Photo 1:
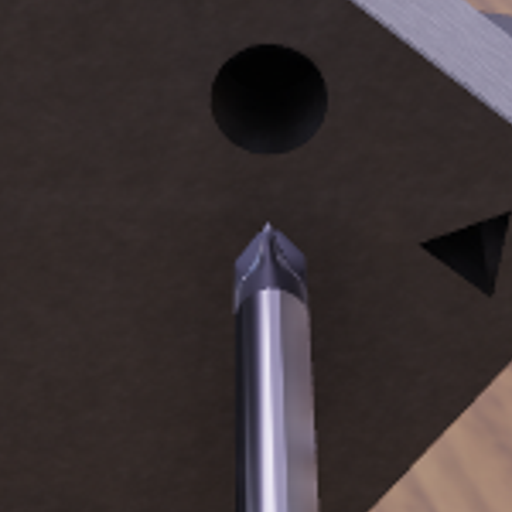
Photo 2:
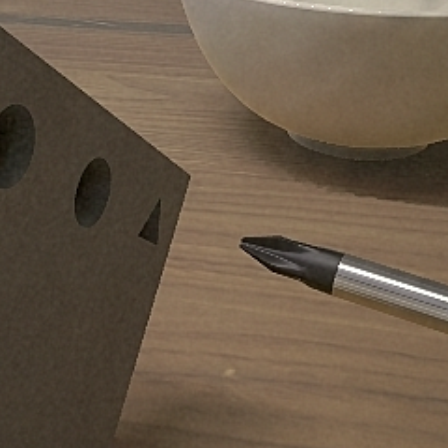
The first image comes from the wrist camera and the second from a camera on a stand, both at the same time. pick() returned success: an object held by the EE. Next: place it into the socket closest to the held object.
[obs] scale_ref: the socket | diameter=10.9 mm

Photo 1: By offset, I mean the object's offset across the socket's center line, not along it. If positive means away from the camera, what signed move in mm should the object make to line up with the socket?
-2 mm

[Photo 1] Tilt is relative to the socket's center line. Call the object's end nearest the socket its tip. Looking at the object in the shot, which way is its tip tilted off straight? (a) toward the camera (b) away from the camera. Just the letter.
a

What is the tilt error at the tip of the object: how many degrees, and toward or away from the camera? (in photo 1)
5° toward the camera

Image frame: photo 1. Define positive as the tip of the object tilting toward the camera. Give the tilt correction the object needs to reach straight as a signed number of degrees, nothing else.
-5
